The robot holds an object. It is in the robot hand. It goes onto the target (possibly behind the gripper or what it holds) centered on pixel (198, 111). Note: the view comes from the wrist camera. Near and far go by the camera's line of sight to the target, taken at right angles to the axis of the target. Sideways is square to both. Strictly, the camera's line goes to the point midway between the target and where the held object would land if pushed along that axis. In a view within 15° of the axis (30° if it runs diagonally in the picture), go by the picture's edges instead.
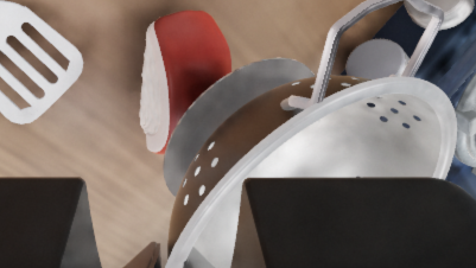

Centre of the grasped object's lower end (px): (244, 133)
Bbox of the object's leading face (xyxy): [162, 56, 317, 203]
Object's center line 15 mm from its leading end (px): (271, 167)
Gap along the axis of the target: 23 mm
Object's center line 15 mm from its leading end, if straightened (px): (272, 162)
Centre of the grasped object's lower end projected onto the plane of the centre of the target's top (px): (209, 96)
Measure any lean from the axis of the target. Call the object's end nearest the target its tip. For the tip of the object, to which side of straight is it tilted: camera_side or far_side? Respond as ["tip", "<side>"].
["tip", "camera_side"]
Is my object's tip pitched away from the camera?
No.
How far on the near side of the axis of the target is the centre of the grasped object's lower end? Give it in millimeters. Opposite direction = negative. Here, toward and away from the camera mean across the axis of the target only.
2
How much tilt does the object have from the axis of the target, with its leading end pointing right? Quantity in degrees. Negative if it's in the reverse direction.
4
